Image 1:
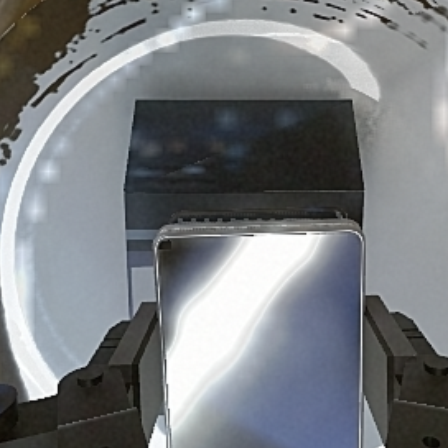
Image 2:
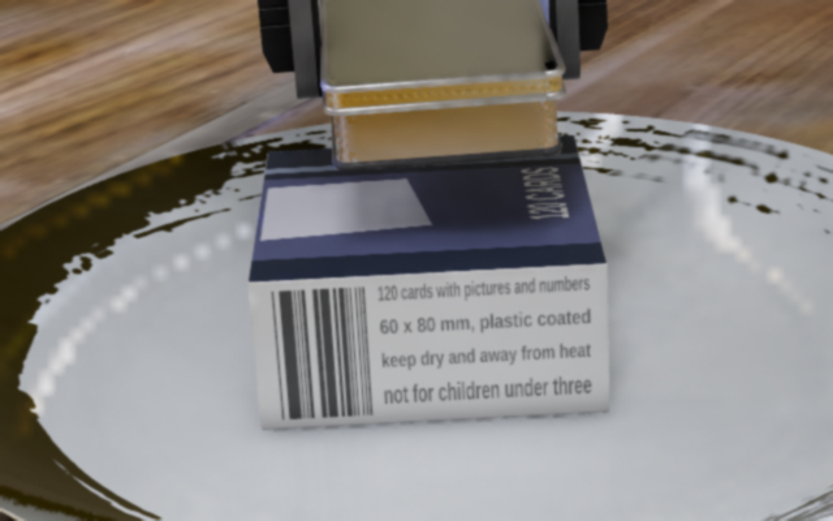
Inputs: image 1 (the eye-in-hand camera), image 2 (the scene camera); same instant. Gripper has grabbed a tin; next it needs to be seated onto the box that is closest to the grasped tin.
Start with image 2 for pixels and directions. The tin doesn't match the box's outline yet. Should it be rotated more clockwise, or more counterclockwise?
It should be rotated more clockwise.

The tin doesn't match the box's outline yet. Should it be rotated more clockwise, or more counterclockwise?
It should be rotated more clockwise.

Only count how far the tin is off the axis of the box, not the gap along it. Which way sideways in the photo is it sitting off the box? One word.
right

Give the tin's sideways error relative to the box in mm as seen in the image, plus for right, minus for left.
+4.7 mm

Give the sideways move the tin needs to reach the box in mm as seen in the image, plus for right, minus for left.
-4.7 mm

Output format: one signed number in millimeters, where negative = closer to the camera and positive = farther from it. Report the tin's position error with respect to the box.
5.3
